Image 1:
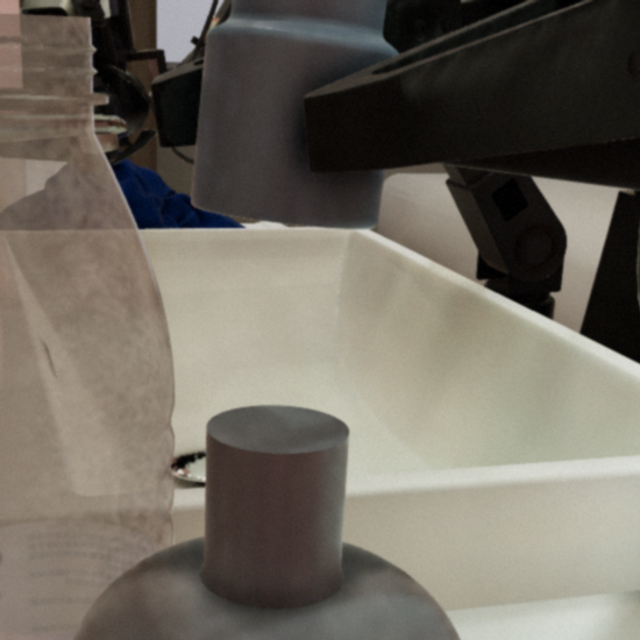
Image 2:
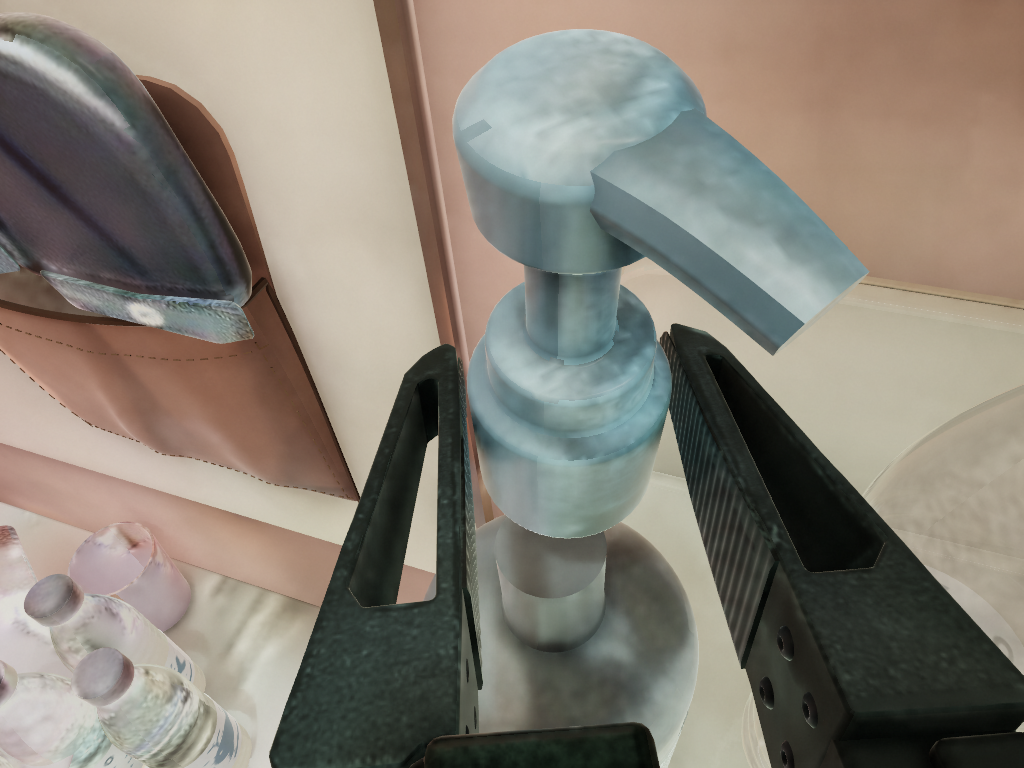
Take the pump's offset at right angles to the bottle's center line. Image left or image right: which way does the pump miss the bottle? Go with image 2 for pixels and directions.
Image right
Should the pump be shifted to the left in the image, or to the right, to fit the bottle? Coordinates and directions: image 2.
It should be shifted to the left.
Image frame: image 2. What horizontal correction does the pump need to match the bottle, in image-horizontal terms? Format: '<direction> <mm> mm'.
left 3 mm
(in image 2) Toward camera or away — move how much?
2 mm away from the camera.
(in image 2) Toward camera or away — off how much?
2 mm toward the camera.
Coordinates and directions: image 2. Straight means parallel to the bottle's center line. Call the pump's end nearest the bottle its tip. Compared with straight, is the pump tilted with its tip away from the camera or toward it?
It's tilted with its tip away from the camera.
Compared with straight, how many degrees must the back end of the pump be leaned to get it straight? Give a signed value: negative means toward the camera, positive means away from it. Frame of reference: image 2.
+6.6°
